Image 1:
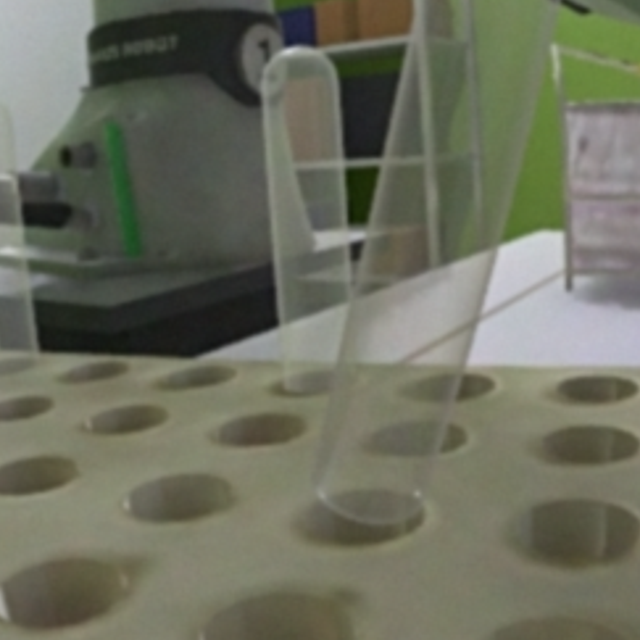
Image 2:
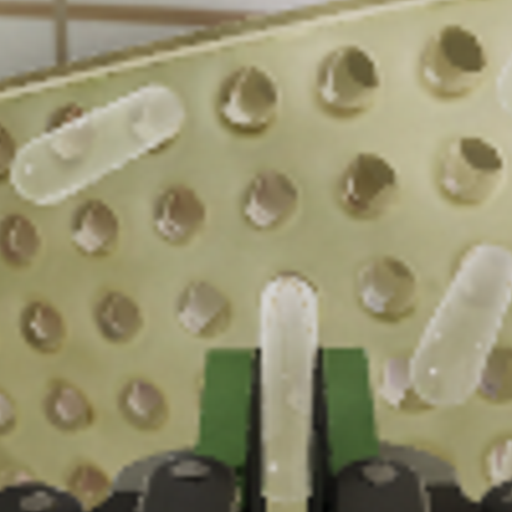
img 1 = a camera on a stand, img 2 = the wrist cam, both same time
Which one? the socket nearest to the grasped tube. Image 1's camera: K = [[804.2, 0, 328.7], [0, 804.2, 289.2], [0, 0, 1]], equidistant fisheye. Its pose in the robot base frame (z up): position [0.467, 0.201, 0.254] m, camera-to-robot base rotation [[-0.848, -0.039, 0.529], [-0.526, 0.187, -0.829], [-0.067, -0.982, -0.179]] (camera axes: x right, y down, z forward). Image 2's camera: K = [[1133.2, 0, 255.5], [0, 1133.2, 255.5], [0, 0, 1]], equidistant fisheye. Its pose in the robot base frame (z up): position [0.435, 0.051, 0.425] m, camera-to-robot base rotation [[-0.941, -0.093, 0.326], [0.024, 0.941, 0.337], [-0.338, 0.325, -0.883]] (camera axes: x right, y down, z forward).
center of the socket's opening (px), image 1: [365, 515]
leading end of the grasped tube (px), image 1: [366, 491]
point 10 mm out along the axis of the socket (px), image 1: [359, 421]
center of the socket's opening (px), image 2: [291, 297]
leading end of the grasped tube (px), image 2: [288, 302]
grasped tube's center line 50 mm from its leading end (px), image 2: [287, 416]
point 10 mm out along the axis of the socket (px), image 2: [275, 315]
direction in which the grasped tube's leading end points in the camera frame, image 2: [0.03, -0.34, 0.94]
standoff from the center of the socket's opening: 2.7 mm
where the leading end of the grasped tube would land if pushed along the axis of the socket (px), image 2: [292, 297]
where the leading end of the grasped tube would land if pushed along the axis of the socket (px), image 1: [368, 515]
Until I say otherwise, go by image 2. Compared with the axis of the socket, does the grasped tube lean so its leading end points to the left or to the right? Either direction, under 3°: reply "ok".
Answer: left
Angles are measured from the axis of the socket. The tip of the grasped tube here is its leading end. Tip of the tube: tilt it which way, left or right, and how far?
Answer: 18° to the right
